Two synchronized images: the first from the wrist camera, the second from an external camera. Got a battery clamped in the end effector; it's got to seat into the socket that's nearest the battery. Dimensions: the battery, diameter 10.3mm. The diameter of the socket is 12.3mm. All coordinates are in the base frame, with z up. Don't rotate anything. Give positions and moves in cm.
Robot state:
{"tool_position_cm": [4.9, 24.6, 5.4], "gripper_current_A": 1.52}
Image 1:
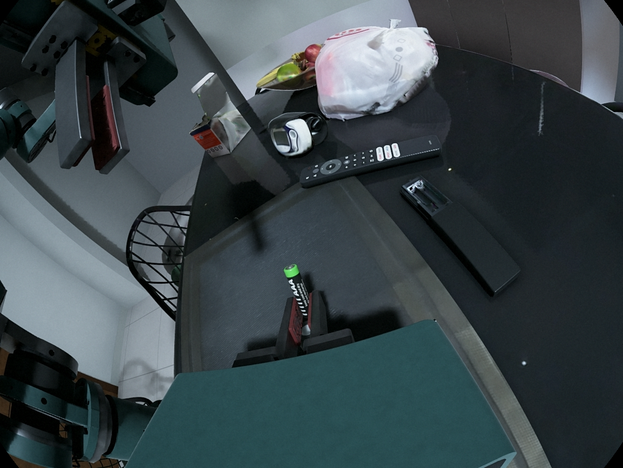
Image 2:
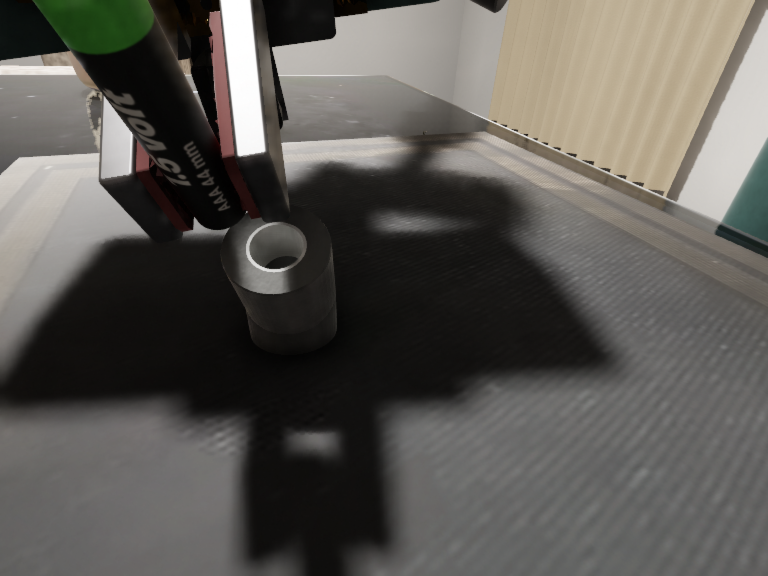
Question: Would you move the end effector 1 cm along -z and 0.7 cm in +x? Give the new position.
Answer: [5.6, 24.6, 4.4]
